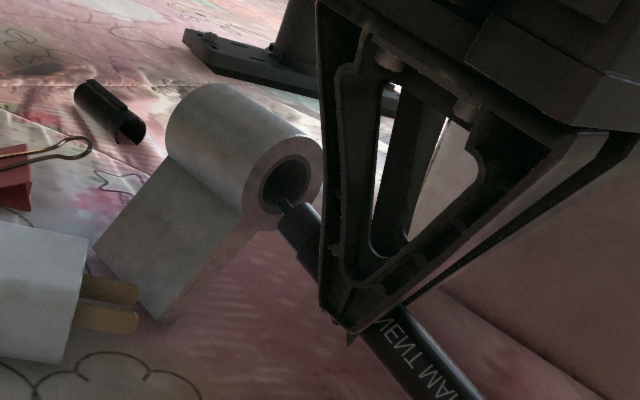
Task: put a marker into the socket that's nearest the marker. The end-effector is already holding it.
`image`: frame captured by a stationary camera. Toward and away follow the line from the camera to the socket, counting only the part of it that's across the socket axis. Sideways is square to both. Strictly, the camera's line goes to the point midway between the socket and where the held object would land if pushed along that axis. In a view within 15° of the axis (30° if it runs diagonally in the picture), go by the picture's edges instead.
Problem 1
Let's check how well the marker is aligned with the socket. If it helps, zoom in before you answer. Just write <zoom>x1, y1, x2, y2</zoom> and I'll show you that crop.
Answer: <zoom>210, 120, 340, 250</zoom>
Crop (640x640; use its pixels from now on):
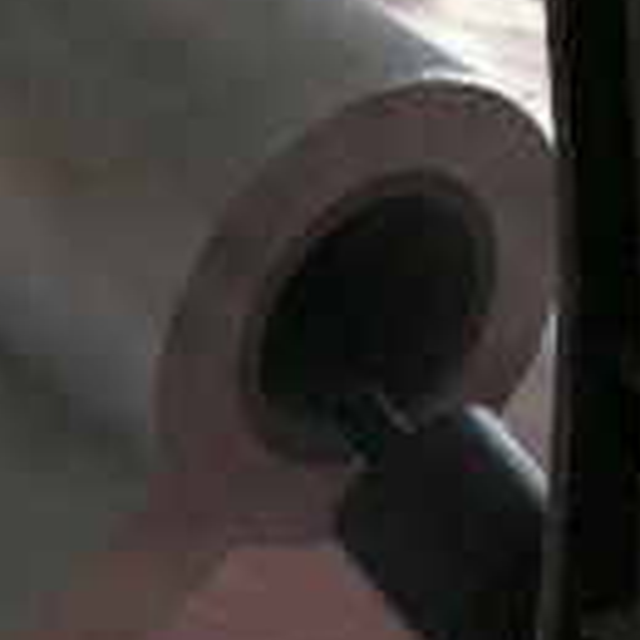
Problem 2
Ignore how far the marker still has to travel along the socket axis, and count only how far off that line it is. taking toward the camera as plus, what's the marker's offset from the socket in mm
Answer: +1.2 mm
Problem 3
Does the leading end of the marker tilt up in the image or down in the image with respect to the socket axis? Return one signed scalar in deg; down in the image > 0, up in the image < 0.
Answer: -12
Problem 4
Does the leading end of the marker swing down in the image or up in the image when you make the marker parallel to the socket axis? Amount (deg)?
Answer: down, 12 degrees
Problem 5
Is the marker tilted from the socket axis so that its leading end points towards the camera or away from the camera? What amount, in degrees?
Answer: towards, 12 degrees
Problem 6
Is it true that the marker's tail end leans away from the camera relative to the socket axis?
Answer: yes
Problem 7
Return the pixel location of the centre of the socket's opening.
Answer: (371, 320)
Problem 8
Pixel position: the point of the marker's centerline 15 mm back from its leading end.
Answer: (493, 573)
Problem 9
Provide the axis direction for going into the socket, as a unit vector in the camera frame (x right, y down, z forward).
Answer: [-0.65, -0.46, 0.61]
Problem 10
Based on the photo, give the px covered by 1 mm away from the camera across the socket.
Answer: 11.2
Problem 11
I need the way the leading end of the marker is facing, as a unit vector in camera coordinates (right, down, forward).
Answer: [-0.60, -0.68, 0.43]
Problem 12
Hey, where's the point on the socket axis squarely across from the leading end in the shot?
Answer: (394, 337)
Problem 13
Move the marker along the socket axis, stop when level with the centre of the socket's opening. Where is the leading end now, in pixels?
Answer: (315, 373)
